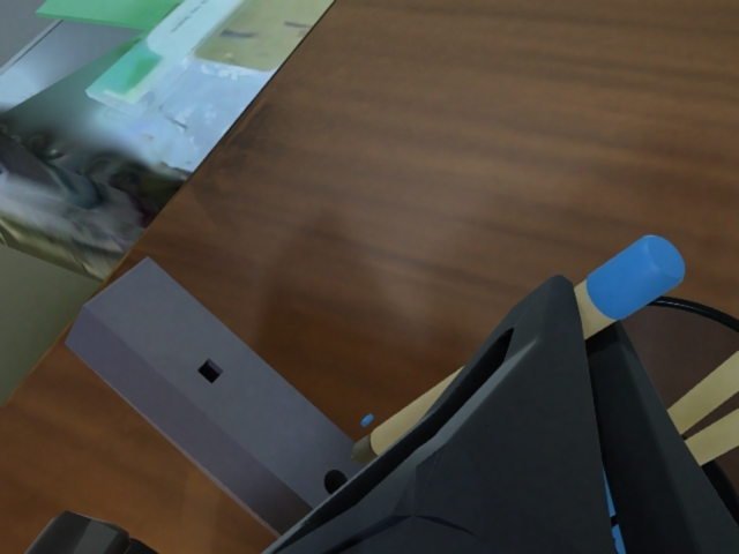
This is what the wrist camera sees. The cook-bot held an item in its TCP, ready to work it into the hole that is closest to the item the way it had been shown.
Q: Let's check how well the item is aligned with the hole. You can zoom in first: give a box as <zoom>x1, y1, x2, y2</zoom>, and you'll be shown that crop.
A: <zoom>250, 354, 450, 554</zoom>
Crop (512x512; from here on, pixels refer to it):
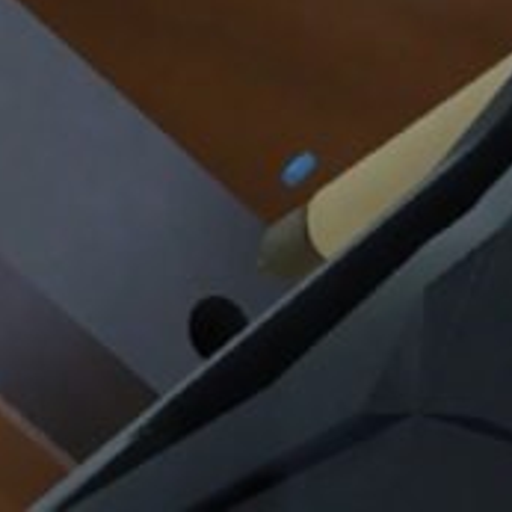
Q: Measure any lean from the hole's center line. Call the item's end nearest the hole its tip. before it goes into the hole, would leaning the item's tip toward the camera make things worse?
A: no
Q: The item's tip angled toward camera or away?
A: away
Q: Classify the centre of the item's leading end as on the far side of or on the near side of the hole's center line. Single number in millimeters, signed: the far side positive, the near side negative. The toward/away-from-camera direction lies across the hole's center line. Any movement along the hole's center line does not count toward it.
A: -4
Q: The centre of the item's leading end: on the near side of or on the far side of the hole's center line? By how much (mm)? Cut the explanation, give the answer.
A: Near side, 4 mm
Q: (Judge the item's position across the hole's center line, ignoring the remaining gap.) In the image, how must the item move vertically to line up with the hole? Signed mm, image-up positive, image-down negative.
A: -3 mm
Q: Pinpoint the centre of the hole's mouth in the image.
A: [219, 331]
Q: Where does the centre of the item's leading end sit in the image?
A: [260, 270]
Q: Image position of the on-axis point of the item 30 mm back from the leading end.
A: [390, 184]
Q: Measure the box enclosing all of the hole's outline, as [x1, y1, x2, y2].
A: [188, 296, 250, 367]
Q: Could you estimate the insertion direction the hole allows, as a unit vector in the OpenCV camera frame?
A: [-0.52, 0.51, 0.68]
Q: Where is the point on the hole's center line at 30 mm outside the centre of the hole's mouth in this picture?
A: [353, 247]
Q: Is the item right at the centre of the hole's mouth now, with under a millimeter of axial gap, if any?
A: No
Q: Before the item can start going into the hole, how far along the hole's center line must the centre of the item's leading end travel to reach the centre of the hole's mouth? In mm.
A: 19 mm
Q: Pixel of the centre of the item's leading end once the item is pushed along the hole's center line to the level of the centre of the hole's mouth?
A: [181, 322]
